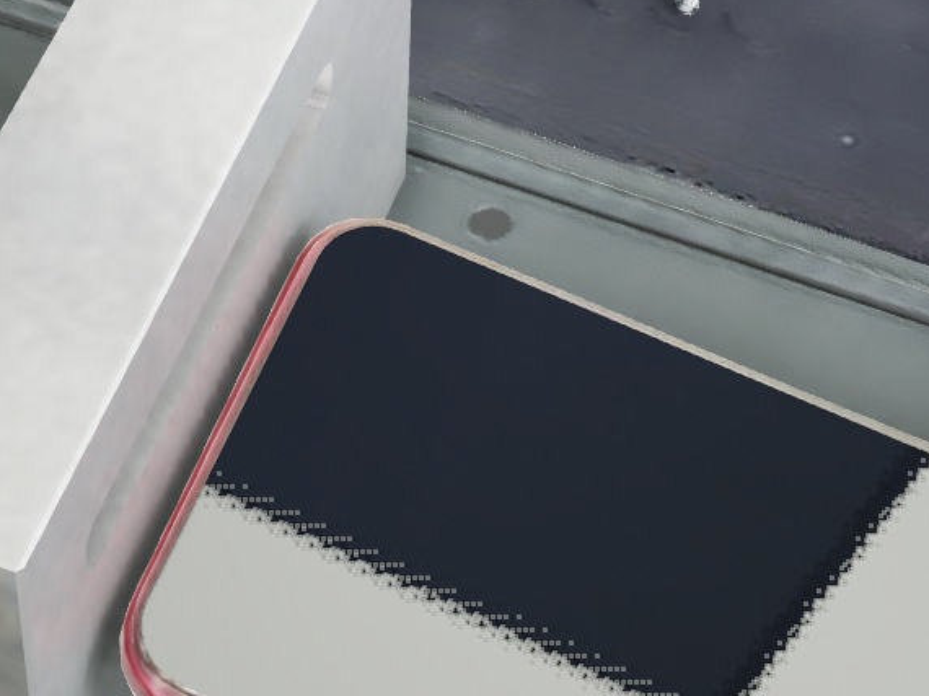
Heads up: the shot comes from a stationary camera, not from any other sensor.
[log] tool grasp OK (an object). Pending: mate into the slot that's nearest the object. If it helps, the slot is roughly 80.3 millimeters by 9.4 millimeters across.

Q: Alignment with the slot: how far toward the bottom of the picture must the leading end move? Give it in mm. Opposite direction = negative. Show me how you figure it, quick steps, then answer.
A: Leading end at (213, 430), slot at (215, 305)
Gap along the axis ≈ 2.4 mm
Pushed straight in, it lands at (196, 424)
Its miss has a component of 119.0 px toward the bottom of the picture
Scale that way ≈ 7.93 px/mm
Offset = 119.0 / 7.93 = 15.0 mm
Final answer: -15.0
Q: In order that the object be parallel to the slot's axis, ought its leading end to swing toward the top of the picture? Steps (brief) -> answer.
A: Leading end at (213, 430)
50 mm back along its center line: (577, 575)
If it were straight, that would be at (582, 551)
The difference has a component of 25.9 px toward the bottom of the picture
At about 7.97 px/mm, that's 25.9 / 7.97 = 3.2 mm
Its rear end leans asin(3.2 / 50) = 4° that way, so its leading end points toward the top of the picture
Final answer: No
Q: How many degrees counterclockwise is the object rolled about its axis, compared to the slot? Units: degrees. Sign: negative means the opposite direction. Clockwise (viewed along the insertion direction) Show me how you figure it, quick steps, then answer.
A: Across its leading end, its midline runs from (110, 642) to (308, 234)
Matched to the slot, that would run from (110, 643) to (308, 234)
So it's rolled about 0°
Final answer: 0
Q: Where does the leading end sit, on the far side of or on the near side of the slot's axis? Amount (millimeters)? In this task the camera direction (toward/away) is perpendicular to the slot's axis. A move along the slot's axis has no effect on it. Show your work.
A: Leading end at (213, 430), slot at (215, 305)
Gap along the axis ≈ 2.4 mm
Pushed straight in, it lands at (196, 424)
Its miss has a component of 19.5 px to the far side
Scale that way ≈ 1.84 px/mm
Offset = 19.5 / 1.84 = 10.6 mm
Final answer: Far side, 10.6 mm
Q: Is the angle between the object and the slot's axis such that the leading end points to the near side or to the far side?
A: Near side
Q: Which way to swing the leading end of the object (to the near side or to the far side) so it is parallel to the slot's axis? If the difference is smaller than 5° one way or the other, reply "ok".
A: Far side
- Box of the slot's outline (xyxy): [84, 52, 331, 582]
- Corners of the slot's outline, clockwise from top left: (331, 52), (331, 96), (87, 582), (84, 540)
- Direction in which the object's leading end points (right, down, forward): [-0.93, -0.36, 0.07]
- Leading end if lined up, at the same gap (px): (232, 311)
